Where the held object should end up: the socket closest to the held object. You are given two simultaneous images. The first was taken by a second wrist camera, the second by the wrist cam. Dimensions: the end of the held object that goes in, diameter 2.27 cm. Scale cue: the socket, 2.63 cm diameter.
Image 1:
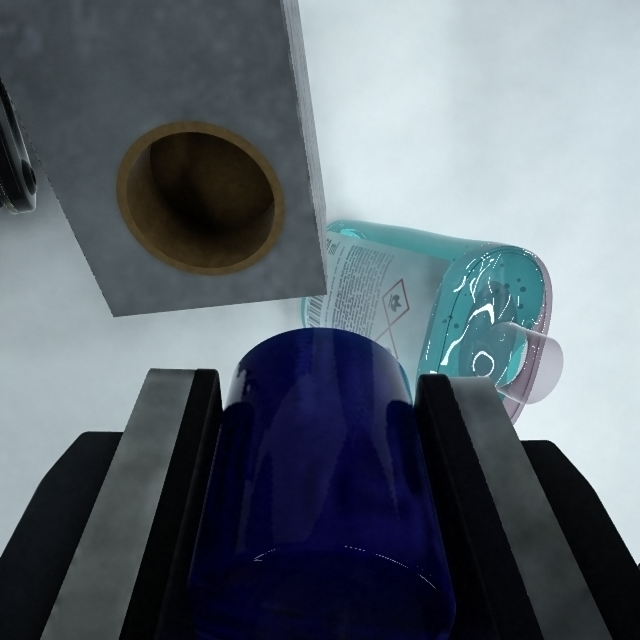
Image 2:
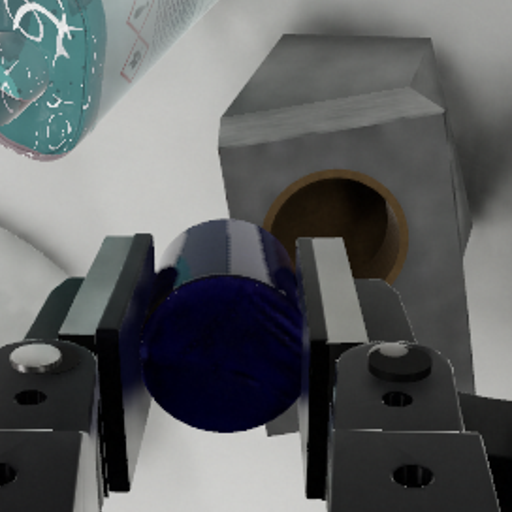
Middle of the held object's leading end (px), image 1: [319, 398]
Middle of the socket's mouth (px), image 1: [201, 205]
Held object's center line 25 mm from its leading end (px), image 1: [316, 606]
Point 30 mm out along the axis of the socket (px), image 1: [161, 305]
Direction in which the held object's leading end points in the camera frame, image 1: [0.01, -0.58, 0.81]
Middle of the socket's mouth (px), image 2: [335, 242]
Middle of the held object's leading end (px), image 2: [225, 285]
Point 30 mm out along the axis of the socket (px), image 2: [352, 290]
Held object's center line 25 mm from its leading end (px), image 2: [225, 352]
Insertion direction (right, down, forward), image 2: [0.01, -0.13, 0.99]
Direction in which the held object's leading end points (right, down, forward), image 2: [0.01, -0.18, 0.98]
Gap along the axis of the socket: 41.6 mm
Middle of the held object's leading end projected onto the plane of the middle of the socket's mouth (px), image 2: [227, 219]
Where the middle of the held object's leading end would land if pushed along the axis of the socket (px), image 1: [320, 233]

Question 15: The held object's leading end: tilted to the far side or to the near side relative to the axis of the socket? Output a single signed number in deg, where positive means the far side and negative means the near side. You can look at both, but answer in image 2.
-3

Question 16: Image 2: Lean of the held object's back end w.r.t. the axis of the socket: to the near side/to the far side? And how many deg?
Far side, 3°

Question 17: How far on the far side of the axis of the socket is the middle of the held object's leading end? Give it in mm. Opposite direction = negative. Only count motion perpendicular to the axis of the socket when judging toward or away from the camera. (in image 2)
-8.7

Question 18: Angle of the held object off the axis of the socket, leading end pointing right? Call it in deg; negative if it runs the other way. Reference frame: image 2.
0
